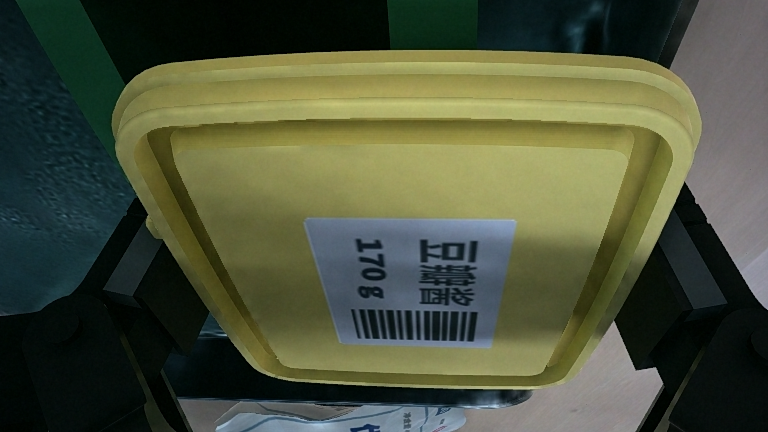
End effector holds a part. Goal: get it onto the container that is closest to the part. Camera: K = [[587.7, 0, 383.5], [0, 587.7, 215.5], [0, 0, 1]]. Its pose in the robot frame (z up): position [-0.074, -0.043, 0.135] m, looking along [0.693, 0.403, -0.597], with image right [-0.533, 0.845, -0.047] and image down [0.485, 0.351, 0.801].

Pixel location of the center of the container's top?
(281, 137)

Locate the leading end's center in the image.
(396, 259)

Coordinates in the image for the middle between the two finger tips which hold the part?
(410, 140)

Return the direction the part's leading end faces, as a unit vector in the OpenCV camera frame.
[0.06, -0.81, 0.59]

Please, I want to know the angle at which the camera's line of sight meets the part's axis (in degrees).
58°

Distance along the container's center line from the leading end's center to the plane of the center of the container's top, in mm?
20.2 mm

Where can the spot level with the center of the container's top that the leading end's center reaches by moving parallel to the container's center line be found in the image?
(400, 170)

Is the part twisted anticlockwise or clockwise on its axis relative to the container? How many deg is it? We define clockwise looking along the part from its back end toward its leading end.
anticlockwise, 1°

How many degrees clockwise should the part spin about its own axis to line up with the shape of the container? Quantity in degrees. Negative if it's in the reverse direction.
+1

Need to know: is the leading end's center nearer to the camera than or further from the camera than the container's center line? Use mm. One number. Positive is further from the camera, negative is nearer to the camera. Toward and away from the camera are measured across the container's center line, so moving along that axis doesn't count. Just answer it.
+4.8

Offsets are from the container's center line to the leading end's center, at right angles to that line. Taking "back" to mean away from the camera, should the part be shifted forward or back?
forward

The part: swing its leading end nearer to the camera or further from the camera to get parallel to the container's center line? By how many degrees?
further, 1°

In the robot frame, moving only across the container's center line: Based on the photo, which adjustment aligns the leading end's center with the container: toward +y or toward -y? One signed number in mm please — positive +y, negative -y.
-22.6

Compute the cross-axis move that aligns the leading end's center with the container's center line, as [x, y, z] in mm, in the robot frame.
[5.0, -22.6, 0.0]

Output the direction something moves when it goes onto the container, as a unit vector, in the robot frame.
[0.00, 0.00, -1.00]

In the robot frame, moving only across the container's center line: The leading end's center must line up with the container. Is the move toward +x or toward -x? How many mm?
+x, 5.0 mm
